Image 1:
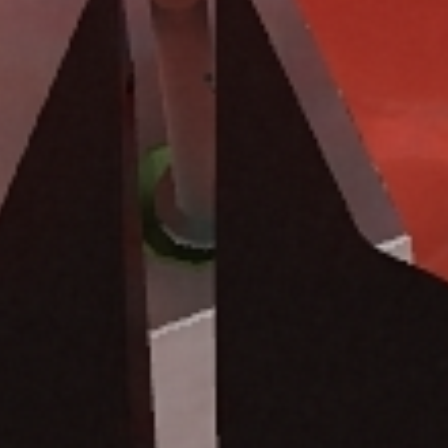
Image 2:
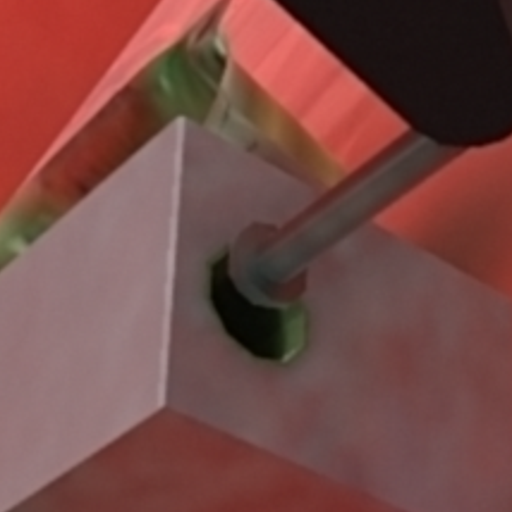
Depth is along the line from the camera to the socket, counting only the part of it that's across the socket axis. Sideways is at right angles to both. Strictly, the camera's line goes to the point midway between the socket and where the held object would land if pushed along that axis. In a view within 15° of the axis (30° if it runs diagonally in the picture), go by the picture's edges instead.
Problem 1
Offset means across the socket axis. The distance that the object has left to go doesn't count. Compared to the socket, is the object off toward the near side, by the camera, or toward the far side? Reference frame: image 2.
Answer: Toward the near side, 1.5 mm.
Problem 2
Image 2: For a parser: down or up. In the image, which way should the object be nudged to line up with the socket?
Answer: down
